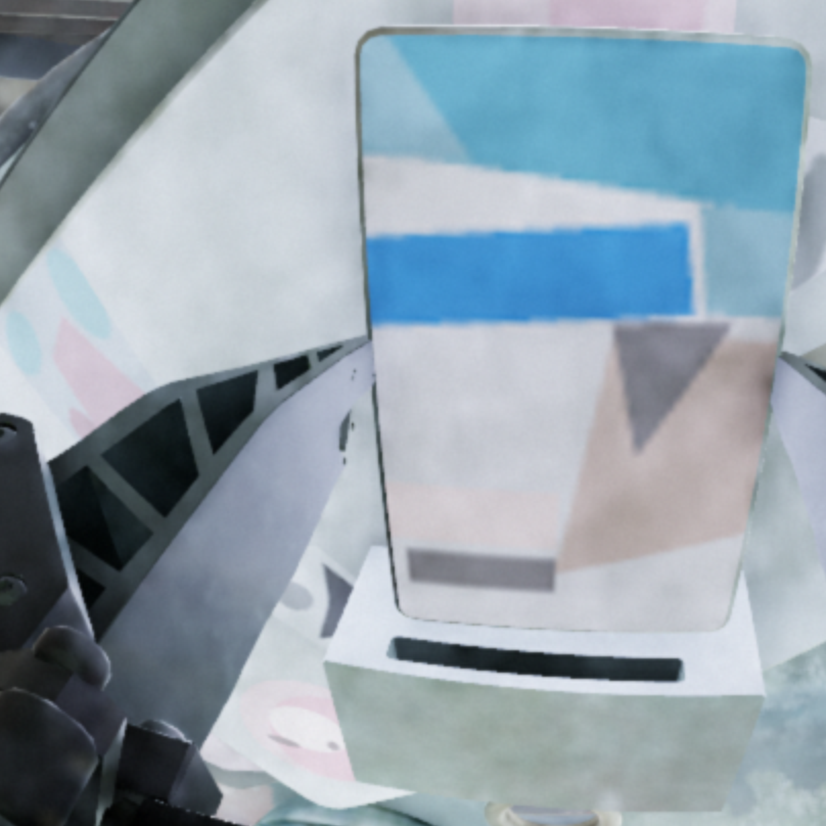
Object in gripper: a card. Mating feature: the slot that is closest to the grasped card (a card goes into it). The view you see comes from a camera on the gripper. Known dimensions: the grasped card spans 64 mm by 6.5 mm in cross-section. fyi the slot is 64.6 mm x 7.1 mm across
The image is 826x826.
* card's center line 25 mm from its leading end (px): (566,525)

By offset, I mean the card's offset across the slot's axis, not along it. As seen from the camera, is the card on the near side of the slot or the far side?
near

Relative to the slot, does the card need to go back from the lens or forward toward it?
Back from the lens, 6.1 mm.
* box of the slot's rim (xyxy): [384, 635, 685, 682]

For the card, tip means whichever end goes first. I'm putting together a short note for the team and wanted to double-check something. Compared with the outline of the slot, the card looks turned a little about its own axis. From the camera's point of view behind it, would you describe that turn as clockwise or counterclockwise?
Counterclockwise

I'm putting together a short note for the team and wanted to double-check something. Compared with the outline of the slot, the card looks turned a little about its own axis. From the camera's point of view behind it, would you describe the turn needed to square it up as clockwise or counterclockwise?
Clockwise
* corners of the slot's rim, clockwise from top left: (392,635), (683,658), (685,682), (384,657)

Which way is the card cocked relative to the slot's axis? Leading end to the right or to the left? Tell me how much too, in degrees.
0.3° right
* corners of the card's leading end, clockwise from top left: (406,598), (719,611), (723,634), (400,620)
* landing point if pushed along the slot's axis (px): (558,685)
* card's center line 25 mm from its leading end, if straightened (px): (567,527)
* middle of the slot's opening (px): (534,663)

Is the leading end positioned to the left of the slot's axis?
no

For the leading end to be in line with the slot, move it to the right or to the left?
left
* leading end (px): (561,621)
